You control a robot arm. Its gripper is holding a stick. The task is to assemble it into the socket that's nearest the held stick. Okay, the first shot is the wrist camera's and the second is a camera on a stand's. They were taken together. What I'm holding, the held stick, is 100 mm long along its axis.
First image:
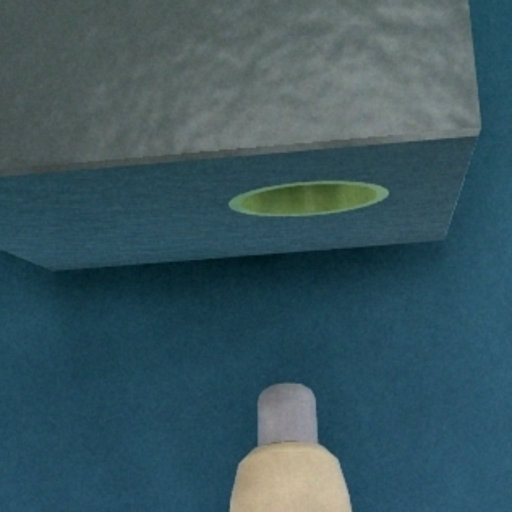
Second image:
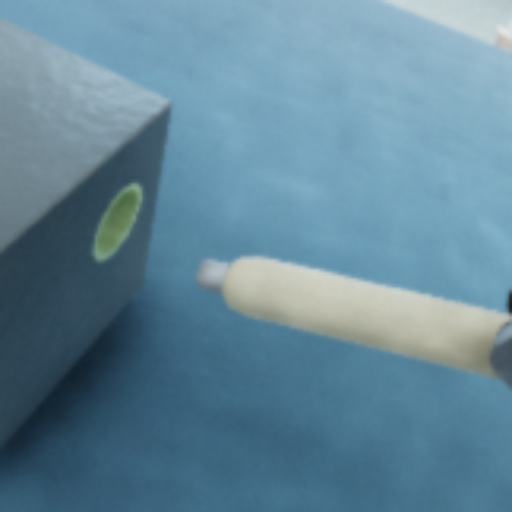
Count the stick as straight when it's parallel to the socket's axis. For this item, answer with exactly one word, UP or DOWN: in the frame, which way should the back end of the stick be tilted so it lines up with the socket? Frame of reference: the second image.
DOWN
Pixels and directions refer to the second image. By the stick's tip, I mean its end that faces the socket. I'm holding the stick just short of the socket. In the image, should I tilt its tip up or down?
Up
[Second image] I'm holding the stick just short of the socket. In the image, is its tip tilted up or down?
Down
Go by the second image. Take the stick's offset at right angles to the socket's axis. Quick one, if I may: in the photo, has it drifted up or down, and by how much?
Down, 2.4 mm
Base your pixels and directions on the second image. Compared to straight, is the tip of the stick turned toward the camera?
No
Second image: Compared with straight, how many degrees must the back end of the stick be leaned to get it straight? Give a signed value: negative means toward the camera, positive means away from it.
+12°
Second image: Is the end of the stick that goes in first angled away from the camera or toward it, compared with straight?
away
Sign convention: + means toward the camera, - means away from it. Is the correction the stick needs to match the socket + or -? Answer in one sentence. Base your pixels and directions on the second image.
The correction is -.
